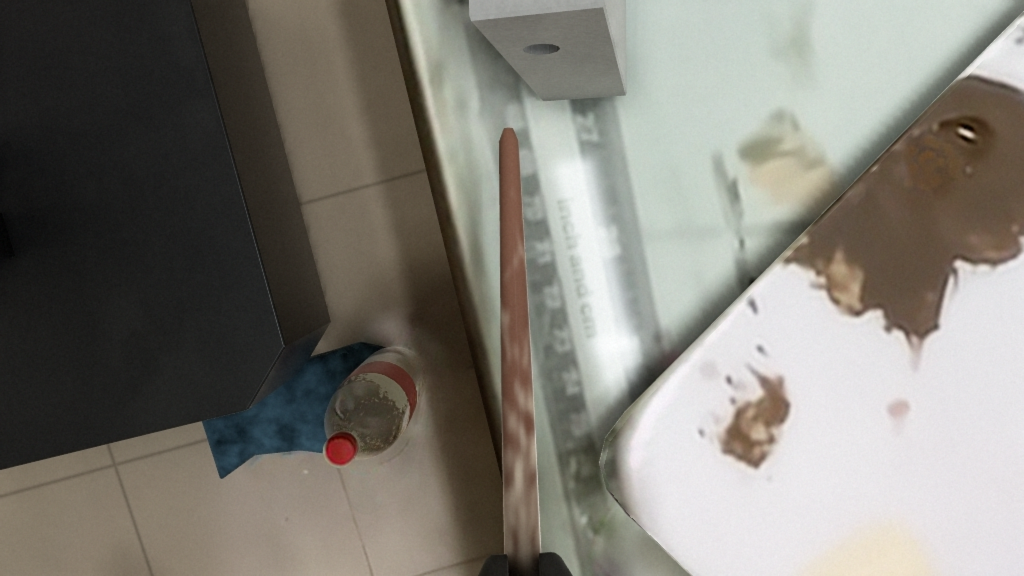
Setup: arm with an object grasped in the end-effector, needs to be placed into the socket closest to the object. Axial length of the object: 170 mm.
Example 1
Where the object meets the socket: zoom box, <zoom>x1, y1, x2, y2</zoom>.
<zoom>370, 0, 700, 330</zoom>
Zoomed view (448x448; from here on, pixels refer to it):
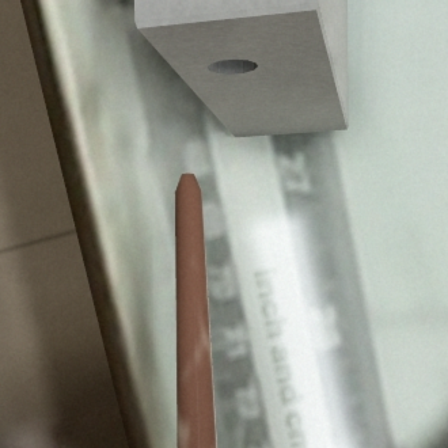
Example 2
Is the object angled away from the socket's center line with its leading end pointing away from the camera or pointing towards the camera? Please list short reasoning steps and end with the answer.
If it were straight, the object would be seen about 81° from end-on
It's seen about 77° from end-on
Its tail end leans 81 - 77 = 4° towards the camera, so its leading end points away from the camera
So: away
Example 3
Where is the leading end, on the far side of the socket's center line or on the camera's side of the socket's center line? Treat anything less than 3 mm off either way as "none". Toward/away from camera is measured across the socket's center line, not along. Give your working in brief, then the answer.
Leading end at [187, 174], socket at [232, 67]
Gap along the axis ≈ 12.0 mm
Pushed straight in, it lands at [185, 70]
Its miss has a component of 1.9 px away from the camera
Scale that way ≈ 2.48 px/mm
Offset = 1.9 / 2.48 = 0.8 mm
So: none
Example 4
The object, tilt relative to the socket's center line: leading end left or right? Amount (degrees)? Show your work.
Leading end at [187, 174]
20 mm back along its center line: [193, 343]
If it were straight, that would be at [191, 343]
The difference has a component of 2.2 px right
At about 8.36 px/mm, that's 2.2 / 8.36 = 0.3 mm
Its tail end leans asin(0.3 / 20) = 1° that way, so its leading end points left
So: left, 1 degree
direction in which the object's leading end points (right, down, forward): [-0.03, -1.00, -0.01]
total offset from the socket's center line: 5.6 mm
